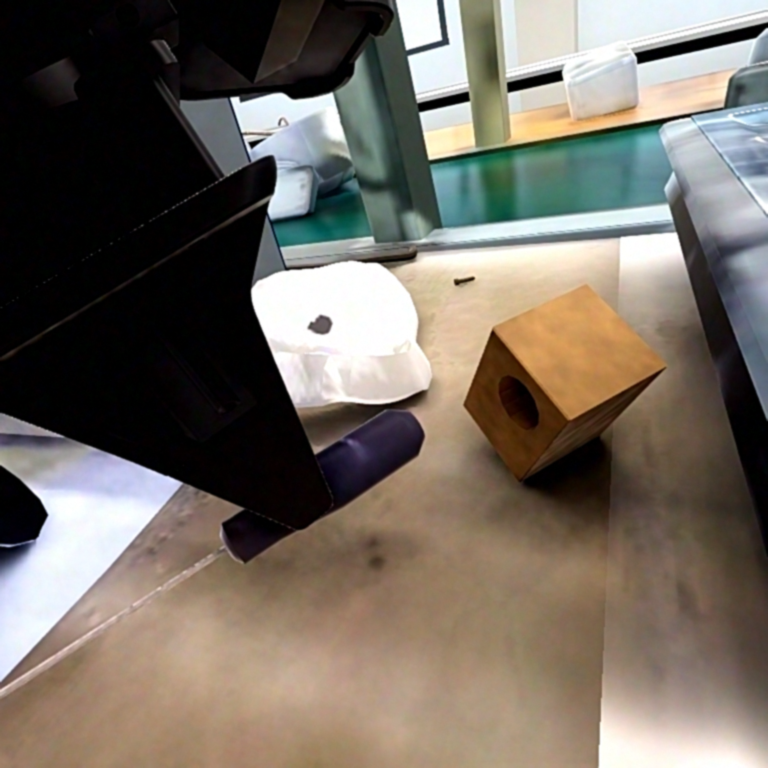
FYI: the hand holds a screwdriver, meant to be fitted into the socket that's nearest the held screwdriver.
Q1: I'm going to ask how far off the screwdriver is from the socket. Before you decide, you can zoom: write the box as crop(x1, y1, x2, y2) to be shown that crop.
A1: crop(280, 190, 610, 520)
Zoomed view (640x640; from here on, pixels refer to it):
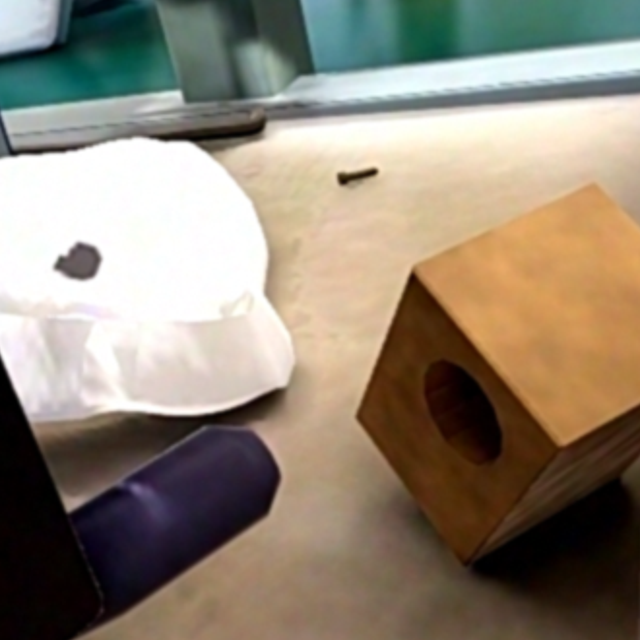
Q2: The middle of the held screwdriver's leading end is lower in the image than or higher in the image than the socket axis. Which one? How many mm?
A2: Higher, 8 mm
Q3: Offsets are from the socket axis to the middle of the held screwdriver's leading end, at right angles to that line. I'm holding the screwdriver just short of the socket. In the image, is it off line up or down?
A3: up
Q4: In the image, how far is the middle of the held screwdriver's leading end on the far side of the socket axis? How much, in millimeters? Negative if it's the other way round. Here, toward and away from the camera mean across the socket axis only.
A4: 7
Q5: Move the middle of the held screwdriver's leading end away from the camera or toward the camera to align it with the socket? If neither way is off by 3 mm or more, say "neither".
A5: Toward
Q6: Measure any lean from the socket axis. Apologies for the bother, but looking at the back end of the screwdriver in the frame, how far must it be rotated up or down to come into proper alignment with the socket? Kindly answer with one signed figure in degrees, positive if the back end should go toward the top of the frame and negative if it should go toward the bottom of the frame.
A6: +6°
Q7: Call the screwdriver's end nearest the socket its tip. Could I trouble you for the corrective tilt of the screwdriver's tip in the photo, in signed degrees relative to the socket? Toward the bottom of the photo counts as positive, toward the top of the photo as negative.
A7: +6°
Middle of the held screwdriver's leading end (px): (261, 455)
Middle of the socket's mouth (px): (460, 413)
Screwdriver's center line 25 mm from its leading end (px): (115, 551)
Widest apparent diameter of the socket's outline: 119 px
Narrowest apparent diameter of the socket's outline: 58 px
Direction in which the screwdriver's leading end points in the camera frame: [0.82, -0.50, 0.29]
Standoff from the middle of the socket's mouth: 28 mm
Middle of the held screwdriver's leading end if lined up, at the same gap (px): (300, 497)
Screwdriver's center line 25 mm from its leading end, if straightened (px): (106, 533)
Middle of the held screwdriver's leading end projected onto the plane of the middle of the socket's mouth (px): (416, 378)
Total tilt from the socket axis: 6°
